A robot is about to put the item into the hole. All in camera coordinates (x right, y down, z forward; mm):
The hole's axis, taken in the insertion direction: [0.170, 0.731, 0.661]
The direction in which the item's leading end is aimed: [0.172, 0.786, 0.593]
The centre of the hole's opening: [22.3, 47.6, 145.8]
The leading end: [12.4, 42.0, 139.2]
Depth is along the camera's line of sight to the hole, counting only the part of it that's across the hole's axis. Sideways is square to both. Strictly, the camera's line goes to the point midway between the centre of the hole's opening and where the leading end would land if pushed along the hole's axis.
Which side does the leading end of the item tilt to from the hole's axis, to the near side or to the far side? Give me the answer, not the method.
Near side

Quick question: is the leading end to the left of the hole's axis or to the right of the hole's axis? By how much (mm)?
8 mm left

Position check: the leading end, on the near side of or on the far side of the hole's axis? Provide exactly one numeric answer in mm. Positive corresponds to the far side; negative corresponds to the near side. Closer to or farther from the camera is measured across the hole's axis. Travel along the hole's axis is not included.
-1
